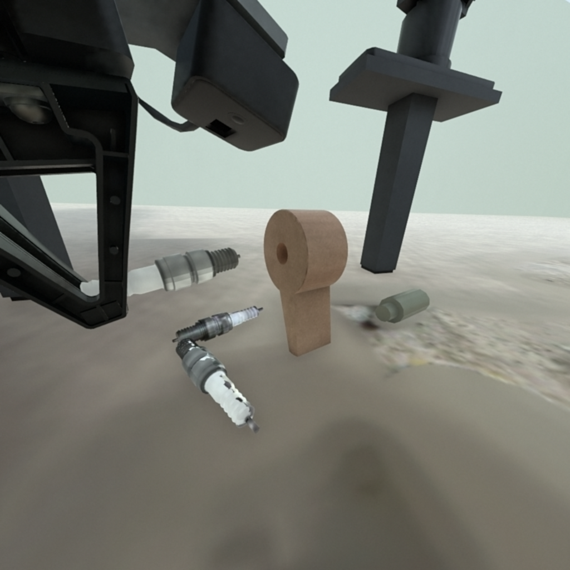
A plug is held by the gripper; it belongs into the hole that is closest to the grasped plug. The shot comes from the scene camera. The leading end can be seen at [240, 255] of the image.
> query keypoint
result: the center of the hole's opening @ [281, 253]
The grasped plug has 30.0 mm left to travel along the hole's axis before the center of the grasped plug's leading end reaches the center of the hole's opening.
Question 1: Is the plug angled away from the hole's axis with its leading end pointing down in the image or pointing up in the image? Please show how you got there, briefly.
Leading end at [240, 255]
50 mm back along its center line: [149, 278]
If it were straight, that would be at [145, 265]
The difference has a component of 13.5 px down in the image
At about 2.03 px/mm, that's 13.5 / 2.03 = 6.7 mm
Its tail end leans asin(6.7 / 50) = 8° that way, so its leading end points up in the image
Answer: up
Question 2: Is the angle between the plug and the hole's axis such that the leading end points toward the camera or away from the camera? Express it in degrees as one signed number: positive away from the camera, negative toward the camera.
6
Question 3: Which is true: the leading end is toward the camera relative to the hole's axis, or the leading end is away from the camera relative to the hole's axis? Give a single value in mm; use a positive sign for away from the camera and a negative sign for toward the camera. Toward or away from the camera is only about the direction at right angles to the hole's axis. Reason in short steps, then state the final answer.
Leading end at [240, 255], hole at [281, 253]
Gap along the axis ≈ 30.0 mm
Pushed straight in, it lands at [281, 251]
Its miss has a component of 0.5 px away from the camera
Scale that way ≈ 0.72 px/mm
Offset = 0.5 / 0.72 = 0.7 mm
Answer: 0.7
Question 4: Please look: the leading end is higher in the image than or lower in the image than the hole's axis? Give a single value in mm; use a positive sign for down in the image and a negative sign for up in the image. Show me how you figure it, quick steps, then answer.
Leading end at [240, 255], hole at [281, 253]
Gap along the axis ≈ 30.0 mm
Pushed straight in, it lands at [281, 251]
Its miss has a component of 2.2 px up in the image
Scale that way ≈ 1.45 px/mm
Offset = 2.2 / 1.45 = 1.5 mm
Answer: -1.5
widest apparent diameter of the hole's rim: 22 px
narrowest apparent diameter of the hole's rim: 11 px
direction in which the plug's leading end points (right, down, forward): [0.77, -0.31, 0.57]
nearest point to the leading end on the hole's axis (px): [240, 258]
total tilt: 10 degrees
